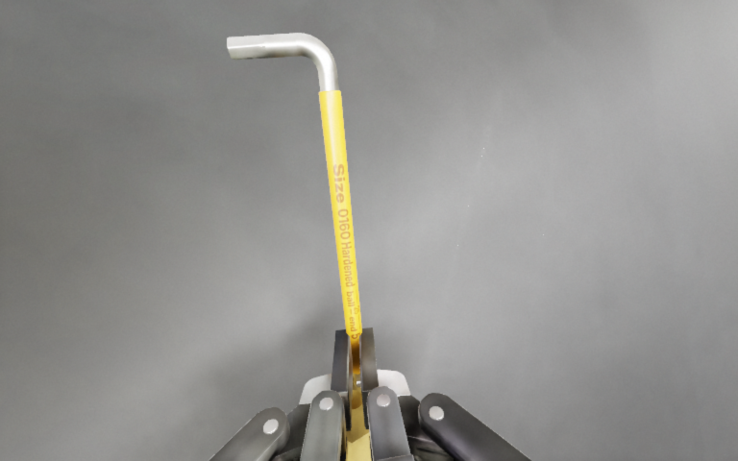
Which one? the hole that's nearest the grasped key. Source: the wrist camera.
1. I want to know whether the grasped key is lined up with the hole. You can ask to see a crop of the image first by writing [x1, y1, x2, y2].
[310, 330, 410, 430]
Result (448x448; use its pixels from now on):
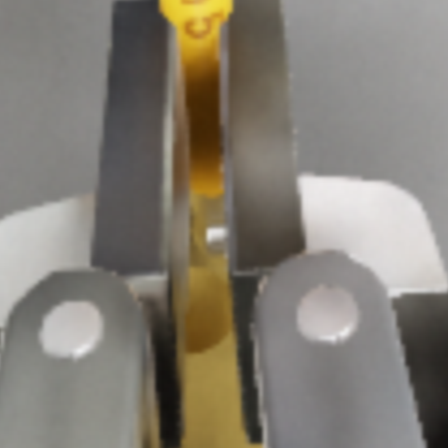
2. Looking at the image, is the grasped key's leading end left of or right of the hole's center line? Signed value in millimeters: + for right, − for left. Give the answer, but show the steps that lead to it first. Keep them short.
Leading end at (220, 240), hole at (188, 309)
Gap along the axis ≈ 1.2 mm
Pushed straight in, it lands at (220, 248)
Its miss has a component of 33.1 px right
Scale that way ≈ 8.65 px/mm
Offset = 33.1 / 8.65 = 3.8 mm
Answer: 3.8
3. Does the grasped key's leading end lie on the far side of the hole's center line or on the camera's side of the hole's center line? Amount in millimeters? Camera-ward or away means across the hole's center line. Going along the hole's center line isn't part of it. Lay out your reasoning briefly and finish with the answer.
Leading end at (220, 240), hole at (188, 309)
Gap along the axis ≈ 1.2 mm
Pushed straight in, it lands at (220, 248)
Its miss has a component of 59.7 px away from the camera
Scale that way ≈ 7.53 px/mm
Offset = 59.7 / 7.53 = 7.9 mm
Answer: Far side, 7.9 mm
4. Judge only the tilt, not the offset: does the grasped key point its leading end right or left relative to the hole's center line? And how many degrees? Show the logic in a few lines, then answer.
Leading end at (220, 240)
30 mm back along its center line: (199, 44)
If it were straight, that would be at (220, 38)
The difference has a component of 20.3 px left
At about 9.12 px/mm, that's 20.3 / 9.12 = 2.2 mm
Its rear end leans asin(2.2 / 30) = 4° that way, so its leading end points right
Answer: Right, 4 deg
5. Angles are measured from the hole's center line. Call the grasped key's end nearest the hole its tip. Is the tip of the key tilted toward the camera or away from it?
away
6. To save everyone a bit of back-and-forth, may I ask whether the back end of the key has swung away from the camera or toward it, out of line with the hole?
Toward
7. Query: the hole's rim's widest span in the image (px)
98 px
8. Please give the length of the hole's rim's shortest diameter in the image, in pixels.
86 px
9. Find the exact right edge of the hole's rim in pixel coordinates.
(237, 307)
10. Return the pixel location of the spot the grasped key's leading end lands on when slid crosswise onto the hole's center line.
(188, 301)
